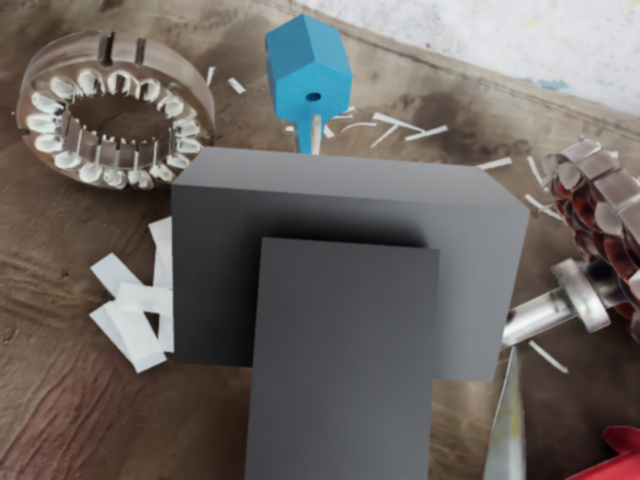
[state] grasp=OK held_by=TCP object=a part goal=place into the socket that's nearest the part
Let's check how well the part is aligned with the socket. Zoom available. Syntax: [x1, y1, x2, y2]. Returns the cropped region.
[250, 70, 350, 170]
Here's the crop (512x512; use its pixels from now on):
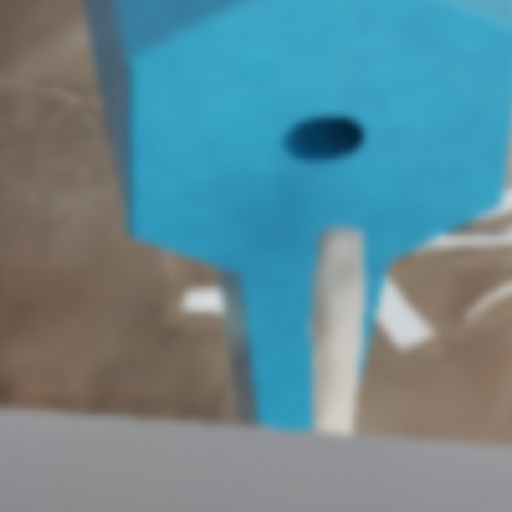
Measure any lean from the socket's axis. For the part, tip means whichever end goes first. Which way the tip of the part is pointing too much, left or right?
It points too much to the right.
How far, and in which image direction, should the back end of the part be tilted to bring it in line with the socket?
12° to the right
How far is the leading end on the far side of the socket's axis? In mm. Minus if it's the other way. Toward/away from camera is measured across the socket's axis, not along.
2.1
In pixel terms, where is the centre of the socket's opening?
(323, 139)
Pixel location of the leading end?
(341, 229)
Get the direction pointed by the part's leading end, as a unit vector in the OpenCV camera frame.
[0.03, -0.85, 0.52]
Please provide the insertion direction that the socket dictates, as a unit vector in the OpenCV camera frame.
[-0.18, -0.83, 0.54]
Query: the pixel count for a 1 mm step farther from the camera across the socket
8.1
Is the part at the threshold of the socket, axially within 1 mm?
No
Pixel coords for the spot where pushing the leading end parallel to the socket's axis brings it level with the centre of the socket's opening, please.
(323, 156)
